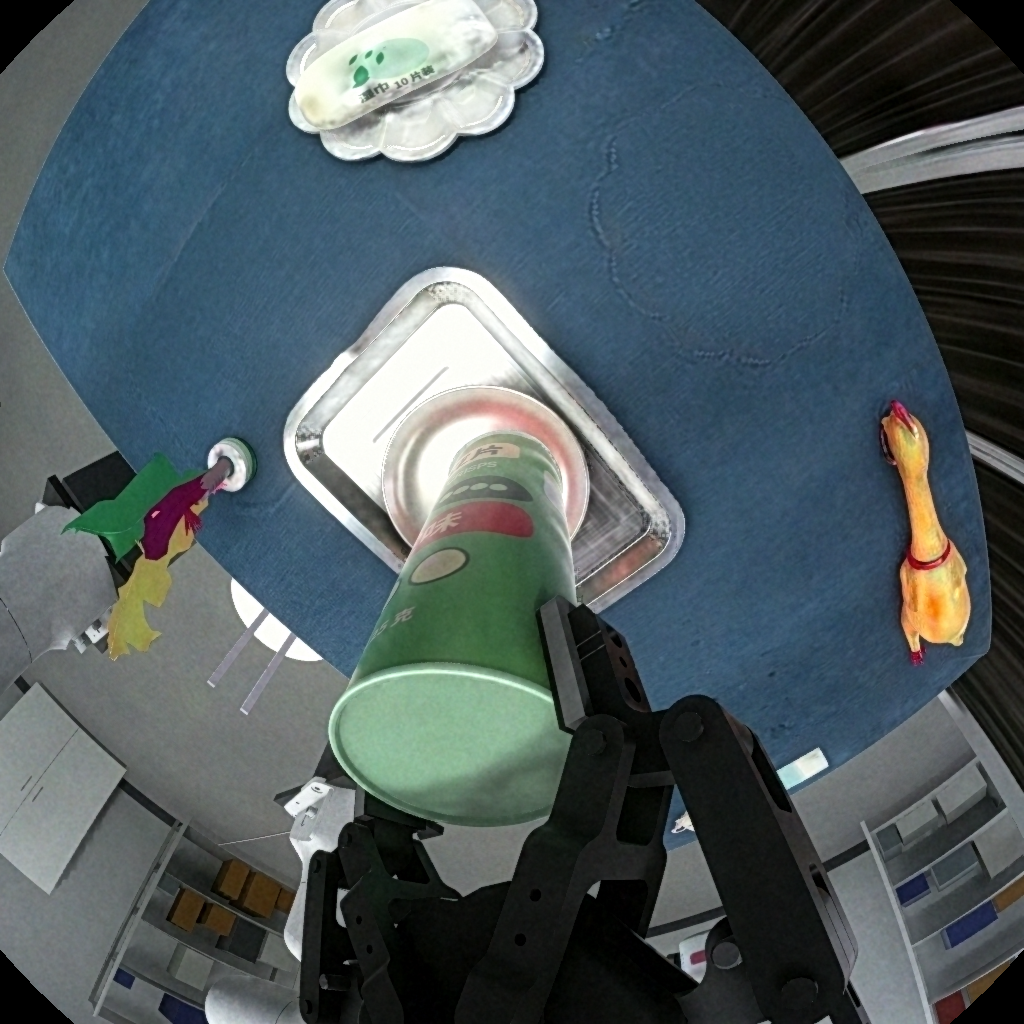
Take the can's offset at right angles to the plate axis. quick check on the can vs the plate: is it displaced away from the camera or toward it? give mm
toward the camera, 12.8 mm

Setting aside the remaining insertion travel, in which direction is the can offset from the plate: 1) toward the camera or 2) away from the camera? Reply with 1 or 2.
1

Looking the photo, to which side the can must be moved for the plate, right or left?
Left

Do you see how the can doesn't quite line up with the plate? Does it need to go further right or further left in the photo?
It needs to go further left.

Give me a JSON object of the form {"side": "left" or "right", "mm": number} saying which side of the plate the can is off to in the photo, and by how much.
{"side": "right", "mm": 13.0}
